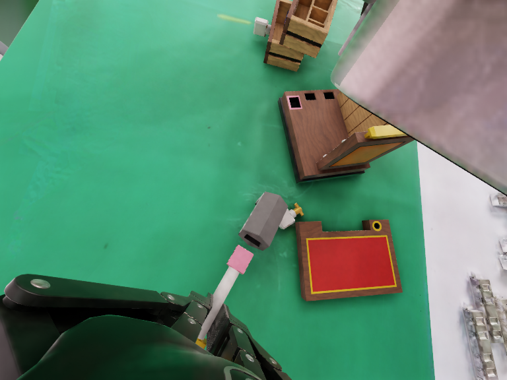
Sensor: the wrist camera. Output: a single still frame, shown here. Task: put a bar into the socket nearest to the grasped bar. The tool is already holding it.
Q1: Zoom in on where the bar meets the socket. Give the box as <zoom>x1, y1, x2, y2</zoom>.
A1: <zoom>190, 210, 300, 320</zoom>
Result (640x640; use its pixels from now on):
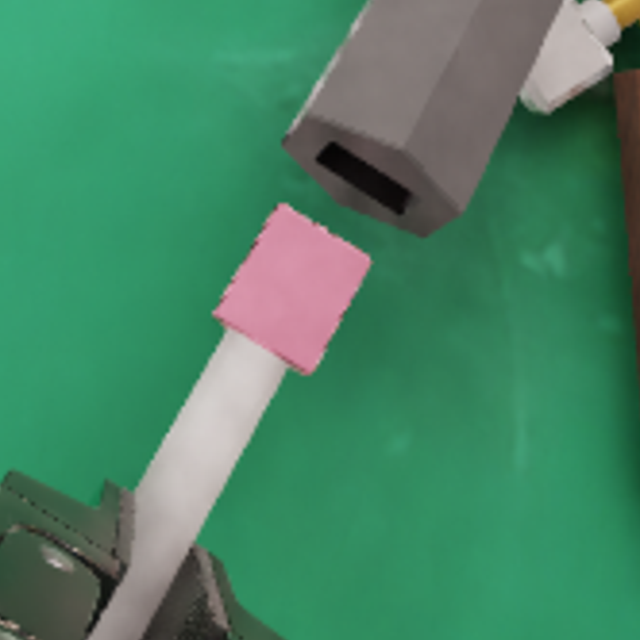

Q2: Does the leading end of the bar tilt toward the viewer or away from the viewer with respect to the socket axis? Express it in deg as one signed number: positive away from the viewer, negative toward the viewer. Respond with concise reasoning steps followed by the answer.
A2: If it were straight, the bar would be seen about 71° from end-on
It's seen about 81° from end-on
Its back end leans 81 - 71 = 10° away from the viewer, so its leading end points toward the viewer
Final answer: -10

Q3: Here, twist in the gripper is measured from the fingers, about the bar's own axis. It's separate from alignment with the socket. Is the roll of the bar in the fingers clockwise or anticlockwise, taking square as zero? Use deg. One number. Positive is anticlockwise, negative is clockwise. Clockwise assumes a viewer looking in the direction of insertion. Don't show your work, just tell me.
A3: 4

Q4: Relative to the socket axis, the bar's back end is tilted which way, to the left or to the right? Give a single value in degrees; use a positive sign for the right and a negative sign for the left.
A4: 0

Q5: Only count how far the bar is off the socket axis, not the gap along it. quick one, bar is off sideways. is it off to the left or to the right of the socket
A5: to the left

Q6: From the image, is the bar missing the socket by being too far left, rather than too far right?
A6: Yes

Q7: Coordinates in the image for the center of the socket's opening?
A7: (367, 179)

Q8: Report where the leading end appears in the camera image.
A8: (322, 233)

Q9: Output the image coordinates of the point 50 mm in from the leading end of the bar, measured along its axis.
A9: (129, 579)

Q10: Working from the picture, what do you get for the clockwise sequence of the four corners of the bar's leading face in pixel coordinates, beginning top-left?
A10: (279, 200), (373, 258), (362, 264), (273, 209)

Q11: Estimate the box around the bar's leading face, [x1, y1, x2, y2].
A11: [273, 200, 373, 264]

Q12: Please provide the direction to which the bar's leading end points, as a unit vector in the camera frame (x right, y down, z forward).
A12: [0.48, -0.76, 0.43]

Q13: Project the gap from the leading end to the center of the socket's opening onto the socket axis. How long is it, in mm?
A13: 11.1 mm

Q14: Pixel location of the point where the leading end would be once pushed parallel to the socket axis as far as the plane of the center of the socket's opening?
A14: (356, 171)

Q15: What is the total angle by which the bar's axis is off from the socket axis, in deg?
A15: 10 deg
